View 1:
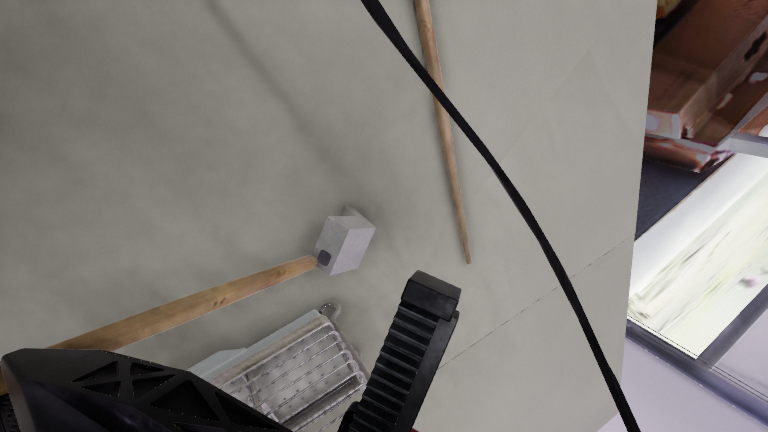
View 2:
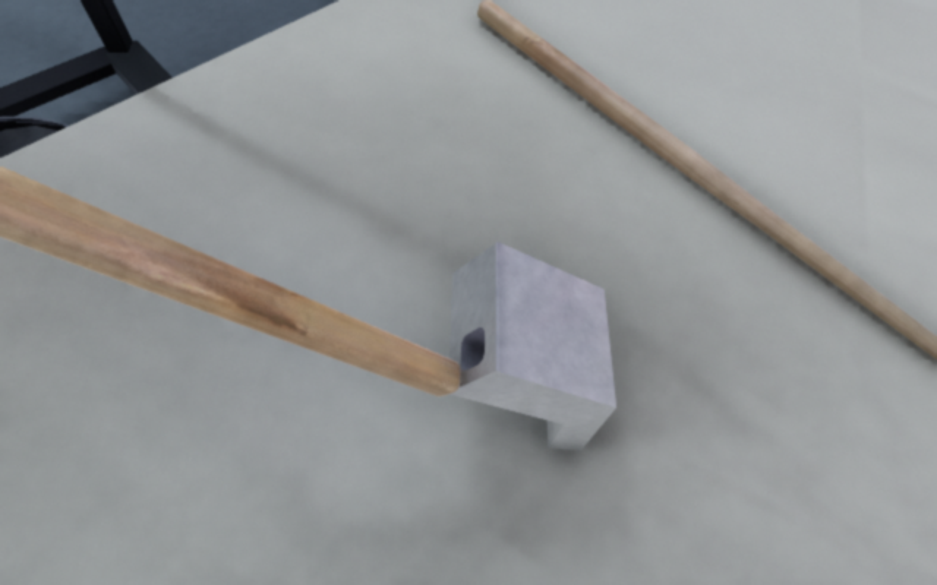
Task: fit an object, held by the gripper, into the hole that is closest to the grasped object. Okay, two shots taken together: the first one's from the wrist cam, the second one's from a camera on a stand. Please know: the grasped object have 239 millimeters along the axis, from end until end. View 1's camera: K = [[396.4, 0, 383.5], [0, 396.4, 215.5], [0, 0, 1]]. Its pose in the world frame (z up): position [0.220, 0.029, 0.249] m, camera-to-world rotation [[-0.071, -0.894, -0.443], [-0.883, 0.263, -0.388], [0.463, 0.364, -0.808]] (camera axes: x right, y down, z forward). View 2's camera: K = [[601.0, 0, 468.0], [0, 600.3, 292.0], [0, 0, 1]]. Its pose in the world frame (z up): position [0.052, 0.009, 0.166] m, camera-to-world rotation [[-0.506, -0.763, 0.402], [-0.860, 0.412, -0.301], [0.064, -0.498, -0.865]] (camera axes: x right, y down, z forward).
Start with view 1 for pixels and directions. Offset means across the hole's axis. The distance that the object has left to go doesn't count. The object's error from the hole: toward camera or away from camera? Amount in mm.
Away from camera, 8.3 mm.

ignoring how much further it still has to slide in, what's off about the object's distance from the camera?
it's too far

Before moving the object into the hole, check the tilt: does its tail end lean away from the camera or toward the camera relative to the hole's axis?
toward

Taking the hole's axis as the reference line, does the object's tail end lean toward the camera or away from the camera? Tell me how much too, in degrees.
toward, 8 deg
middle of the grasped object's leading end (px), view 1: [312, 261]
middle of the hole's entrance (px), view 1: [324, 257]
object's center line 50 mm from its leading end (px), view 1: [266, 278]
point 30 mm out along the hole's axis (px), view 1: [293, 263]
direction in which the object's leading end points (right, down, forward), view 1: [0.27, -0.06, 0.96]
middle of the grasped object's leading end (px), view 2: [451, 380]
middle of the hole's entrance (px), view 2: [472, 349]
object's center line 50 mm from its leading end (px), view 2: [235, 295]
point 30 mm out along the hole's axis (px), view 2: [345, 308]
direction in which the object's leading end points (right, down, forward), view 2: [0.70, 0.37, 0.61]
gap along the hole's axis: 1.1 mm
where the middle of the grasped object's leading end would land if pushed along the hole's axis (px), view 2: [455, 381]
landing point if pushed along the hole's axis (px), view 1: [313, 261]

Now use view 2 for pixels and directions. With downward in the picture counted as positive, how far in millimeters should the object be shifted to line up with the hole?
-7.8 mm

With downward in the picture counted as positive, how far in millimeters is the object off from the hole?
+7.8 mm

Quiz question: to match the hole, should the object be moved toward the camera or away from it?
Toward it

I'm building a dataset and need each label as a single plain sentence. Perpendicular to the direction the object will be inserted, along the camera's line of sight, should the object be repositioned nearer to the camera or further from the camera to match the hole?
It should be repositioned nearer to the camera.

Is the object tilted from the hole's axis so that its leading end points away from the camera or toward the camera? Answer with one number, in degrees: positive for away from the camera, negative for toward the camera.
8

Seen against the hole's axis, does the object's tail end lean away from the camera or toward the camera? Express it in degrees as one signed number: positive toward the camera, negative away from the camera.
8
